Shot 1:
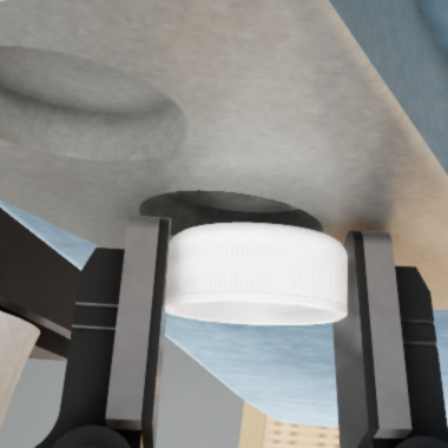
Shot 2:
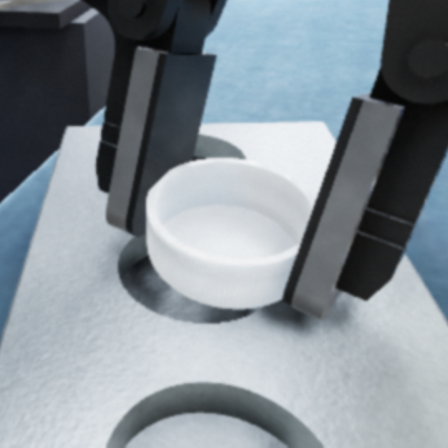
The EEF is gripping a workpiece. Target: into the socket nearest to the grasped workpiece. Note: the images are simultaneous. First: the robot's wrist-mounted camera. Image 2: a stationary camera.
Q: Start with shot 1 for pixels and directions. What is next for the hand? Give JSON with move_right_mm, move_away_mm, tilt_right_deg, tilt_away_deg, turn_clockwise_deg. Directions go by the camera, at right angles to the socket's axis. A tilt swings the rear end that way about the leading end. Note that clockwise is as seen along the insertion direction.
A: {"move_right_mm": -5.1, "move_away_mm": 2.3, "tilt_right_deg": -3, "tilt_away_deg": -4, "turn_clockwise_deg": 0}
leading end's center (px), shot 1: x=258, y=240
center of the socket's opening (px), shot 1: x=231, y=223
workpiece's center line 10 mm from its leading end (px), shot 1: x=255, y=296
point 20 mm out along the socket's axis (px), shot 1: x=219, y=332
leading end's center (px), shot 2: x=225, y=254
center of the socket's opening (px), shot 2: x=196, y=265
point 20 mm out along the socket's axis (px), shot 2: x=200, y=184
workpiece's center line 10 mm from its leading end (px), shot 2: x=229, y=217
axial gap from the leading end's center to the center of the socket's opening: 3.3 mm
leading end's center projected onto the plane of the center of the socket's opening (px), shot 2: x=224, y=267
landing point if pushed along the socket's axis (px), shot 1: x=260, y=222
